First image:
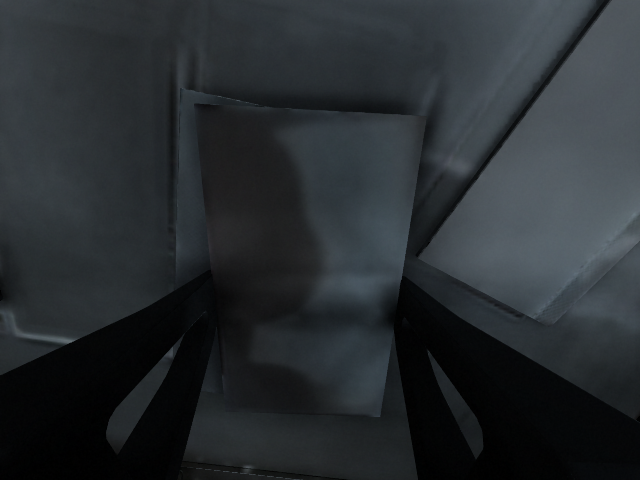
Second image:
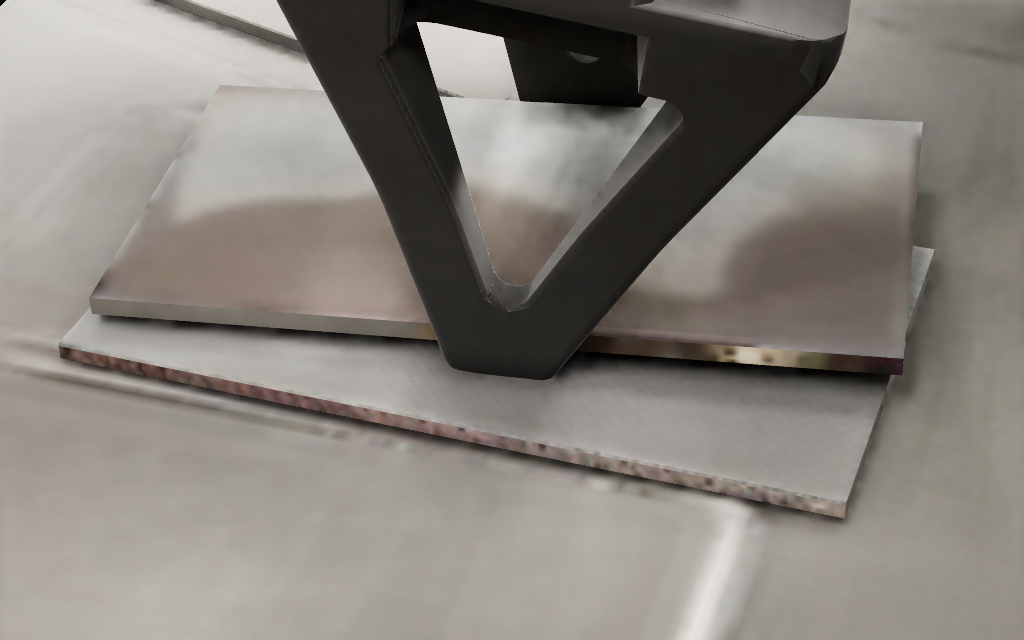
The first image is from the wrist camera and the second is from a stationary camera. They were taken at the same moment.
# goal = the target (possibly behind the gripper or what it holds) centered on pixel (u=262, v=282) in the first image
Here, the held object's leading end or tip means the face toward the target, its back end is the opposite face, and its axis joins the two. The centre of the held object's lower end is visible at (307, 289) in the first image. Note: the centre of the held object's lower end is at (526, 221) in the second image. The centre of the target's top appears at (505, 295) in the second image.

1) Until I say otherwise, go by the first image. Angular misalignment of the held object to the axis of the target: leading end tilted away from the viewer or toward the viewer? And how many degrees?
away, 0.7°
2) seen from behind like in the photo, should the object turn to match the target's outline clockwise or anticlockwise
clockwise
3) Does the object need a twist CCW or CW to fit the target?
It needs a 9.2° twist CW.
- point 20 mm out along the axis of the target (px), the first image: (251, 318)
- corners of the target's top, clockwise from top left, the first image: (178, 86), (394, 133), (316, 408), (170, 387)
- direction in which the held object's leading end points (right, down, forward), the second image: [0.04, 0.81, 0.58]
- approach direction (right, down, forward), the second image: [0.03, 0.81, 0.59]
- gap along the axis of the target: 2.5 mm
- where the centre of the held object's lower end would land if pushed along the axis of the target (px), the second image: (526, 235)
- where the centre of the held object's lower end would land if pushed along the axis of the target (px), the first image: (307, 285)
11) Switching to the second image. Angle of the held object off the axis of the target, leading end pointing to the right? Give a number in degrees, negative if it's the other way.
0.6
